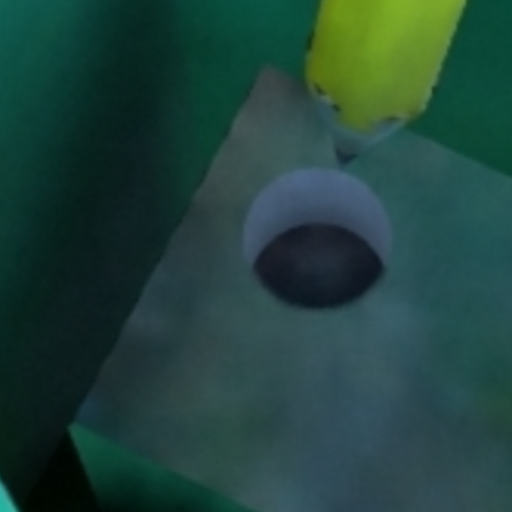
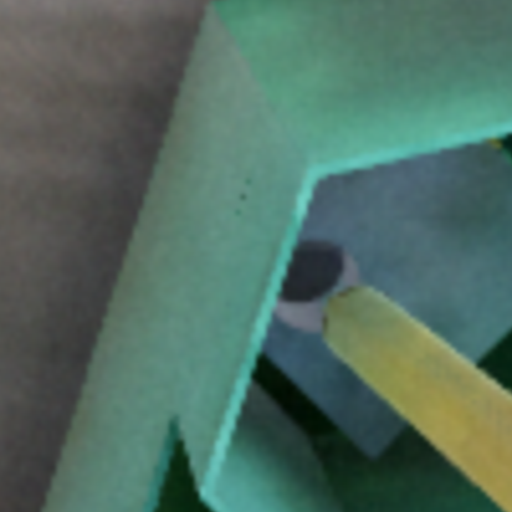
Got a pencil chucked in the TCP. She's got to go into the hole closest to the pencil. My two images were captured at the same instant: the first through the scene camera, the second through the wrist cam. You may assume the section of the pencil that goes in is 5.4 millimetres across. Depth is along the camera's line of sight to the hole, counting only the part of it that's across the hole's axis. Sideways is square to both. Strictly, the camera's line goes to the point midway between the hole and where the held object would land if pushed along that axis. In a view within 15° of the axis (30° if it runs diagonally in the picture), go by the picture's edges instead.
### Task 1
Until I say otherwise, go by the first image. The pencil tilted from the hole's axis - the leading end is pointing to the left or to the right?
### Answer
Left
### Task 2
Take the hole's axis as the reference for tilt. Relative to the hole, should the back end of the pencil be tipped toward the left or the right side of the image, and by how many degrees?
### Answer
Toward the left side, 6 degrees
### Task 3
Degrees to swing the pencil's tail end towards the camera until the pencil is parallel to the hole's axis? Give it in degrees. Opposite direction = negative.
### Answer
-1
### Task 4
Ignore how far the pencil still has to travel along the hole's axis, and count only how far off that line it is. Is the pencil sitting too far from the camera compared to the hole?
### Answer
Yes
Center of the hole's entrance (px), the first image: [317, 238]
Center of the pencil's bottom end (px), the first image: [342, 161]
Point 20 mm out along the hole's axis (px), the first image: [314, 131]
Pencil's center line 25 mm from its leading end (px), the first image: [391, 5]
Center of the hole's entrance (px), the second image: [314, 285]
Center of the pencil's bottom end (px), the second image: [328, 297]
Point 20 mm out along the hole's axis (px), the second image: [341, 334]
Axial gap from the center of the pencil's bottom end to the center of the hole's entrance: 12.6 mm
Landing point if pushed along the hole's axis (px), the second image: [312, 267]
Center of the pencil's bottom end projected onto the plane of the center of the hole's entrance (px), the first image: [342, 226]
